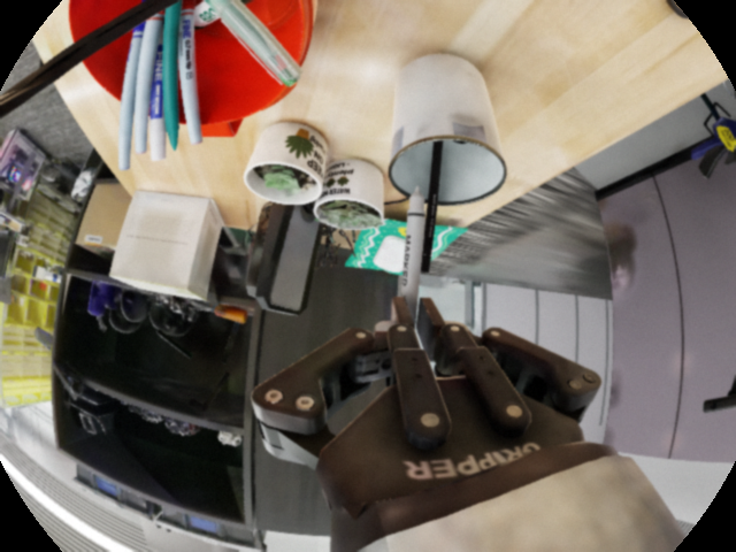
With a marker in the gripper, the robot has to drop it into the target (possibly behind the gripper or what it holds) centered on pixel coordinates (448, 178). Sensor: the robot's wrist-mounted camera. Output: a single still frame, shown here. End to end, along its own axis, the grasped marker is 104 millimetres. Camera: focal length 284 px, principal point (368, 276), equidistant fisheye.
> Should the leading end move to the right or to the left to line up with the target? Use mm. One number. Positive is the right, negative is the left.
18.6

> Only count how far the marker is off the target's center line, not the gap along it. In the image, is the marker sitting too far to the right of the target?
No

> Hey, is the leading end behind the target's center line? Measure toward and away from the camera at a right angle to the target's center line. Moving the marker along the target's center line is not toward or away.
No

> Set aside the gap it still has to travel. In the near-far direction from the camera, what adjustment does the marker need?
Move it farther from the camera.

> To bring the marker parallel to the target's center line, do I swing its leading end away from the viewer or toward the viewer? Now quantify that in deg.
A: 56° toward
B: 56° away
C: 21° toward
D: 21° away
D

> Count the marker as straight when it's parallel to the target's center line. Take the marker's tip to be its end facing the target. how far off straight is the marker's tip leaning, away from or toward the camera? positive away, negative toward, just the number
-21°
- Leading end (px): (417, 185)
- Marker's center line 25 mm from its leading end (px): (415, 227)
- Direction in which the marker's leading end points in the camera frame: [0.06, -0.99, -0.12]
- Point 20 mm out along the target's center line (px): (449, 206)
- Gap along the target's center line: 9.2 mm
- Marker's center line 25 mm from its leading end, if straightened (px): (416, 223)
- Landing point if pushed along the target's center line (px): (417, 173)
